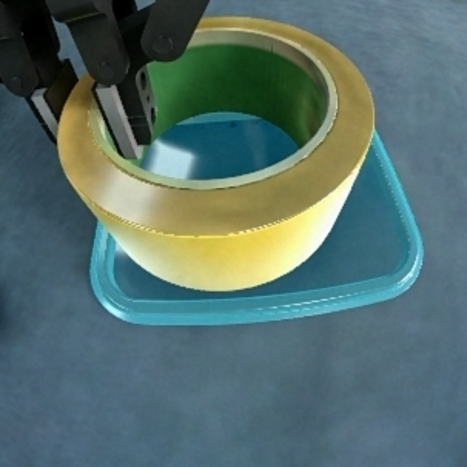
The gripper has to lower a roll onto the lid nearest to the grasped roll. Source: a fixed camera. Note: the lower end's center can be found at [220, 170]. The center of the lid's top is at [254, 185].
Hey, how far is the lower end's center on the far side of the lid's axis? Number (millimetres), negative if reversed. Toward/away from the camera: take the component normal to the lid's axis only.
5
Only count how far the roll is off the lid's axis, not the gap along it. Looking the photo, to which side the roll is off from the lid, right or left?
Left
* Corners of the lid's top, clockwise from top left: [124, 113], [357, 96], [433, 276], [87, 311]
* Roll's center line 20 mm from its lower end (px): [216, 140]
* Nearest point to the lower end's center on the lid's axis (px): [254, 178]
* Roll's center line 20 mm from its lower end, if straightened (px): [216, 140]
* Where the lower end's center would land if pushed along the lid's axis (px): [221, 177]
